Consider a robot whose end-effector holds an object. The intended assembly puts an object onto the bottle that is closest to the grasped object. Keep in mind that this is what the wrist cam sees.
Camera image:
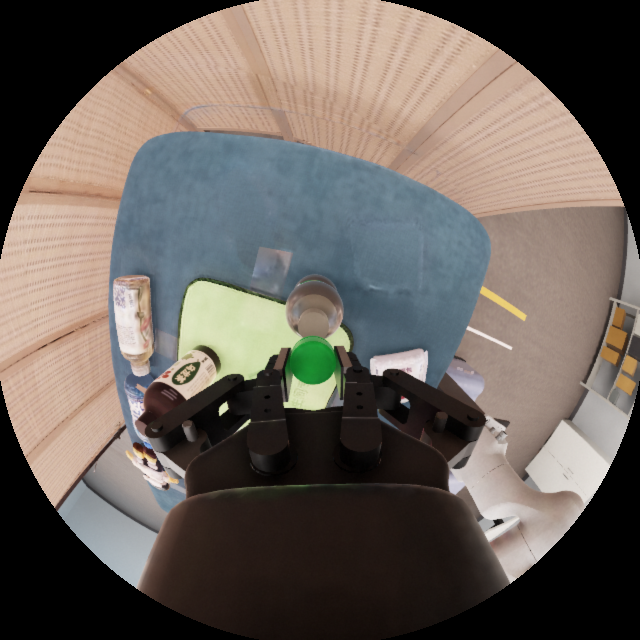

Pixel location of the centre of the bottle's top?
(313, 327)

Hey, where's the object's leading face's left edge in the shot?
(291, 355)

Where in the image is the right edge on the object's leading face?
(334, 357)

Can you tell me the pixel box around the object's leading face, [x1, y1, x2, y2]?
[291, 335, 334, 376]

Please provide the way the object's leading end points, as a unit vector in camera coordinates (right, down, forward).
[-0.03, -0.13, 0.99]

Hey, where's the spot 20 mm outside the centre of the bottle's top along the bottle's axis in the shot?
(312, 335)

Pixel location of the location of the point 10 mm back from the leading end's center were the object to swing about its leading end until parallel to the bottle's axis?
(312, 362)

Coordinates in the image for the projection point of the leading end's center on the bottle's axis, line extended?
(312, 341)

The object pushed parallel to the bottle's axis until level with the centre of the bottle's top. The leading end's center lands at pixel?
(313, 340)

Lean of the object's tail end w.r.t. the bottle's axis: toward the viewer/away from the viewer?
Toward

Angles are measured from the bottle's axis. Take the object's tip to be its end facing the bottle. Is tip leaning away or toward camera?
away

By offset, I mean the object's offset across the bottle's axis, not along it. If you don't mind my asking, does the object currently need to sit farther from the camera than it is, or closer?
closer

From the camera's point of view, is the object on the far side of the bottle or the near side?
The far side

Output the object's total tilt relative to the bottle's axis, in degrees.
9
